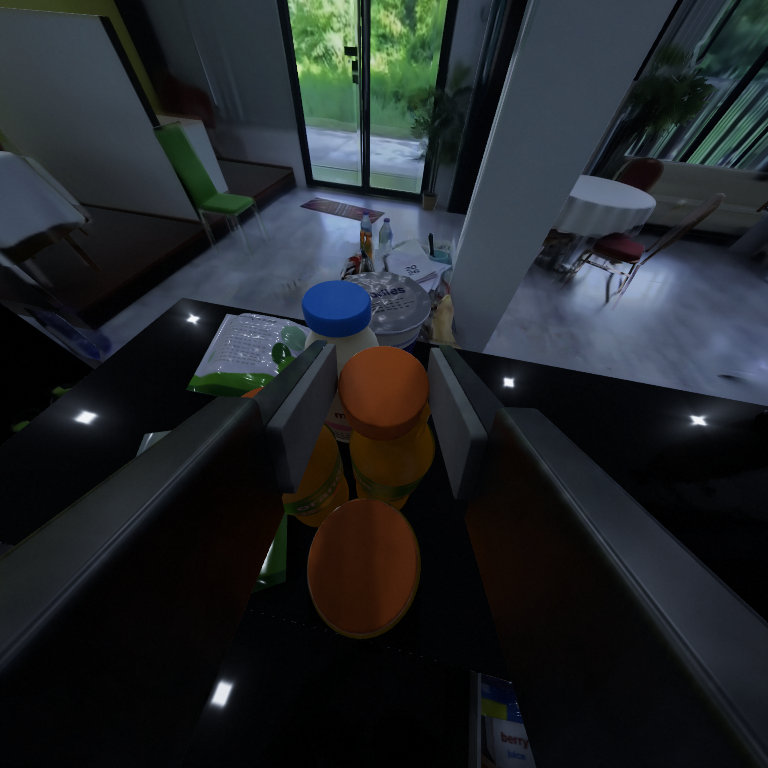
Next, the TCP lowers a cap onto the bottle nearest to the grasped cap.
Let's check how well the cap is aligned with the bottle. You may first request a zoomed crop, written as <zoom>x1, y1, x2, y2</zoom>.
<zoom>300, 310, 470, 480</zoom>
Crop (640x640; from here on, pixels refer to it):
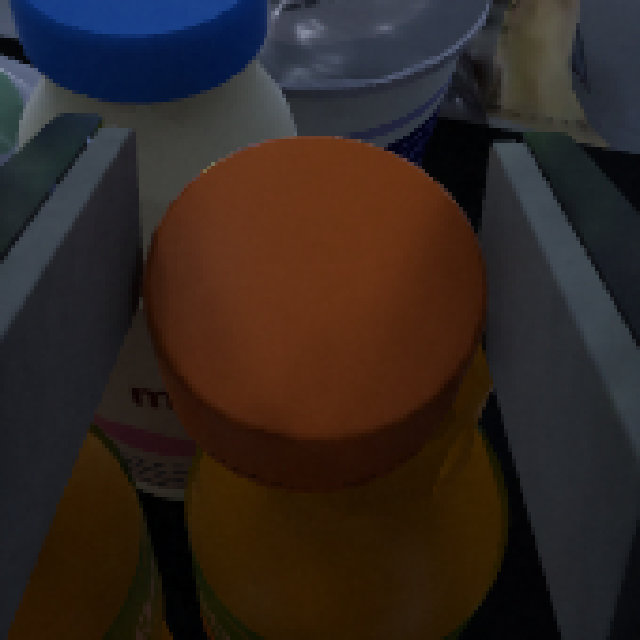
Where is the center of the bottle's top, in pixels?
(376, 358)
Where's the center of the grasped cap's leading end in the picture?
(311, 345)
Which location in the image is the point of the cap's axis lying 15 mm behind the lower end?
(315, 285)
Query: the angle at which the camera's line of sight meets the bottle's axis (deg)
32°
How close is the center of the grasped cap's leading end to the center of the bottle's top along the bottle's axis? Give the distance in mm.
5.1 mm
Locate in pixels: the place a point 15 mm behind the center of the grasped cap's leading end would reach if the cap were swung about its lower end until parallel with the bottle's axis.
(319, 262)
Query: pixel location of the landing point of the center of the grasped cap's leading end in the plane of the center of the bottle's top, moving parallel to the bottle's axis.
(309, 369)
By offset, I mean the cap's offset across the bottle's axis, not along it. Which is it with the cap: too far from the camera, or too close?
Too close to the camera, 2.9 mm.
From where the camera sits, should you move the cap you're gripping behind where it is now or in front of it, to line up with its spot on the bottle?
Behind
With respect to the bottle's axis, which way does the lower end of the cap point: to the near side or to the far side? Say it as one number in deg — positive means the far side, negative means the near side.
10
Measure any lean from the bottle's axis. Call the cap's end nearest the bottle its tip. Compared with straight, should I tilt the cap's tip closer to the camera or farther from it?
Closer to the camera.
